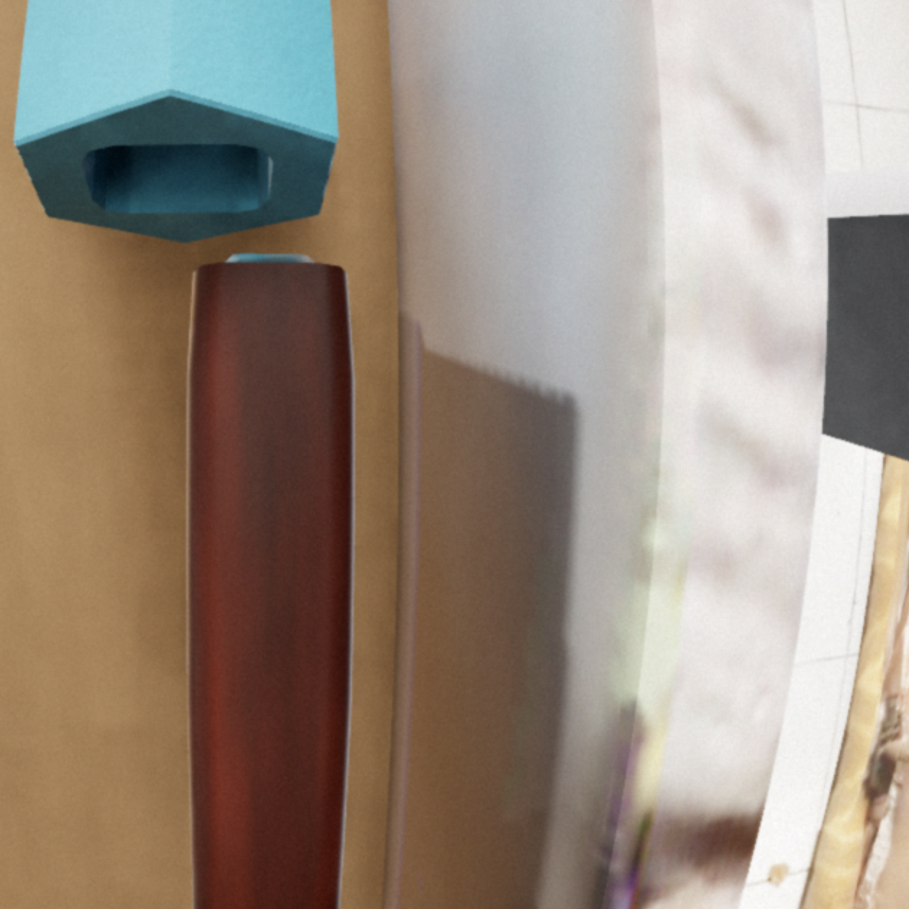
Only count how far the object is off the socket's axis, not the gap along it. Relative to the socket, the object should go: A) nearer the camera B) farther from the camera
A
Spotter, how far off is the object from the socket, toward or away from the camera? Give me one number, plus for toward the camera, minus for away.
-8.4 mm
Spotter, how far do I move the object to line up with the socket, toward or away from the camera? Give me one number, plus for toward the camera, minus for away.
+8.4 mm
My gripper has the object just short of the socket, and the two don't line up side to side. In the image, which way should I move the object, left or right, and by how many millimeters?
Left, 11.9 mm
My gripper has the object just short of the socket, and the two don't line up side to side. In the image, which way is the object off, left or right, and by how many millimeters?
Right, 11.9 mm
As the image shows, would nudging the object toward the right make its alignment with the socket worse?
Yes
